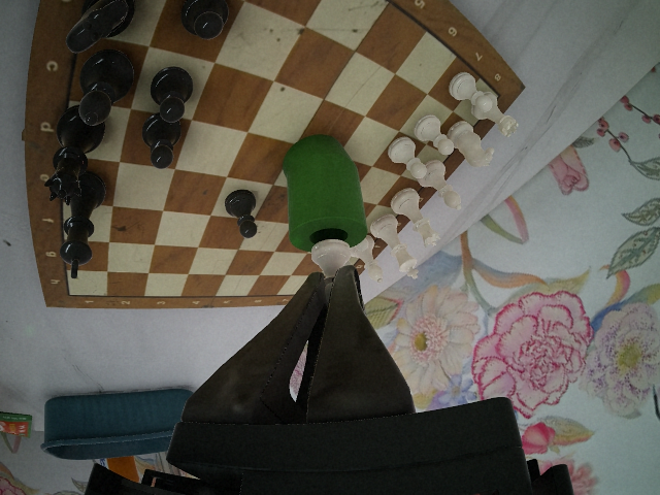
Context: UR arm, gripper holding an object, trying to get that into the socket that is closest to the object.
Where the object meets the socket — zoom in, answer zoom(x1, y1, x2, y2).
zoom(260, 180, 370, 290)
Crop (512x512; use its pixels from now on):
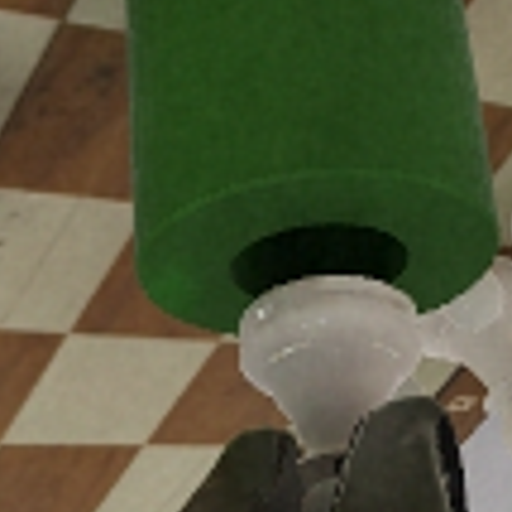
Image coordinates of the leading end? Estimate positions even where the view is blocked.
[328, 320]
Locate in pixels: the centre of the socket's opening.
[319, 266]
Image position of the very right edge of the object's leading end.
[418, 312]
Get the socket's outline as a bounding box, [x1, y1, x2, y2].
[229, 223, 408, 304]
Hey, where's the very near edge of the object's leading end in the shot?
[324, 273]
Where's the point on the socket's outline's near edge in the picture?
[315, 224]
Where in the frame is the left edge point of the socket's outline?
[229, 275]
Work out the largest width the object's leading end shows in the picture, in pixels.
180 px
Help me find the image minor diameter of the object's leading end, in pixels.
90 px
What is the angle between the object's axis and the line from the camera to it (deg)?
60.3 deg
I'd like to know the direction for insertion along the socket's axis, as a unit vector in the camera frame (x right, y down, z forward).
[-0.09, -0.91, 0.41]
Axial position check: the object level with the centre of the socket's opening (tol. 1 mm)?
No
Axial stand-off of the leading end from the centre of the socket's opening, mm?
7.3 mm
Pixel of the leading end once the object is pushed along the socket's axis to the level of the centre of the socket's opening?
[321, 245]
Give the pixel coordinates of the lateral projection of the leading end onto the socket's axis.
[326, 339]
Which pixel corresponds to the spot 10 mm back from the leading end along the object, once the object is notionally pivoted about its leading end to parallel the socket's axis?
[339, 428]
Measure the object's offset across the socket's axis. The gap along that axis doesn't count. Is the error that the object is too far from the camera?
No
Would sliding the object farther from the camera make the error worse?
No
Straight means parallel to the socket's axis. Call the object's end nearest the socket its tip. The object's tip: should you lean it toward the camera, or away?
toward
